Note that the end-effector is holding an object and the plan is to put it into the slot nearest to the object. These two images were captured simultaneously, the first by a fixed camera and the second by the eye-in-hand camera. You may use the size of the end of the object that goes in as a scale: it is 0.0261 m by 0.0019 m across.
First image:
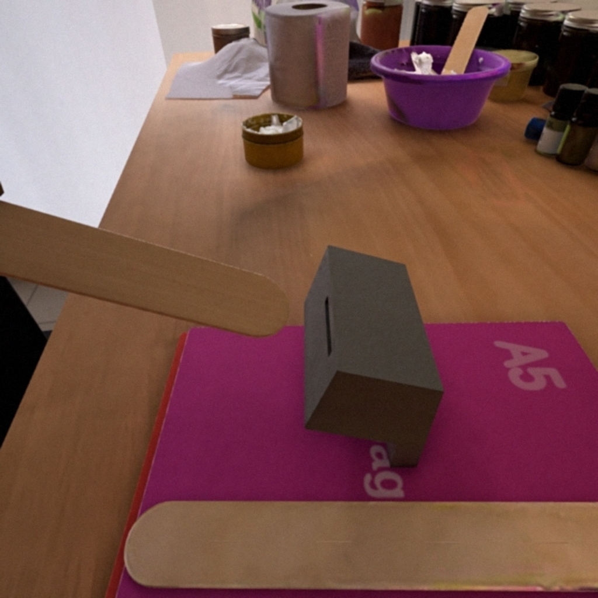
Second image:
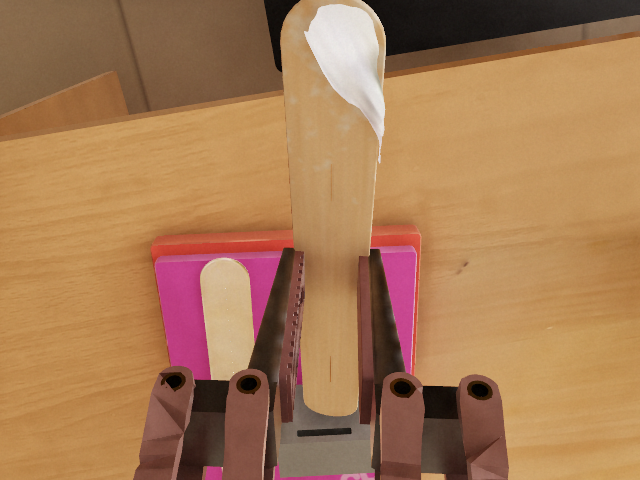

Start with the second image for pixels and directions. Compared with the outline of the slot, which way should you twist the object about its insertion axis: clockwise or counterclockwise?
Twist it counterclockwise.
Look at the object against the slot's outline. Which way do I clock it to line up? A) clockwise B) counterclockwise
B
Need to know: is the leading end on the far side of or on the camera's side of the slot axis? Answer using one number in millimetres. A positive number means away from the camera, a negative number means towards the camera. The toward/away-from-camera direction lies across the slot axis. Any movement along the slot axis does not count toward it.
+1.8
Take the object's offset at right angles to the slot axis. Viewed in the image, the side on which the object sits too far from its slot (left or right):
Right
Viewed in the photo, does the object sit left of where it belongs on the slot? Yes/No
No
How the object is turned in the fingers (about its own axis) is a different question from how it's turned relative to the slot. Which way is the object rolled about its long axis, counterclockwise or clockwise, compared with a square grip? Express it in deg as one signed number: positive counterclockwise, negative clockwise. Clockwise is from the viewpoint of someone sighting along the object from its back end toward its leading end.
-6
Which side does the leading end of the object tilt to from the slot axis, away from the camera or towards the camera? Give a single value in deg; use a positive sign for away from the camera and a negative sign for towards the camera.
+4
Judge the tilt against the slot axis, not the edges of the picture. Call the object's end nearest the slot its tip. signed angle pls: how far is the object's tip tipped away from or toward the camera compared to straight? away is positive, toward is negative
+4°
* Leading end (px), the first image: (289, 313)
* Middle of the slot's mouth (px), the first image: (328, 324)
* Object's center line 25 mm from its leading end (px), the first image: (219, 294)
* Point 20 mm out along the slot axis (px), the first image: (272, 312)
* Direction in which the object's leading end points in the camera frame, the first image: [0.93, 0.27, 0.24]
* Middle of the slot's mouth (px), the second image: (324, 432)
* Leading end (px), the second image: (330, 414)
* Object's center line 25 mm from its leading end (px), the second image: (330, 389)
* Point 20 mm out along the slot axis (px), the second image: (324, 410)
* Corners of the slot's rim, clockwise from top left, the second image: (296, 430), (351, 427), (351, 434), (296, 436)
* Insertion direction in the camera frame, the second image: [0.01, 0.75, 0.67]
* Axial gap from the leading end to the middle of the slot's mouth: 13.9 mm
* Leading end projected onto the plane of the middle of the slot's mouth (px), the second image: (330, 429)
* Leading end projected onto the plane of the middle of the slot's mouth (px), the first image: (326, 321)
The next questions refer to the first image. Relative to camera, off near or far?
Far
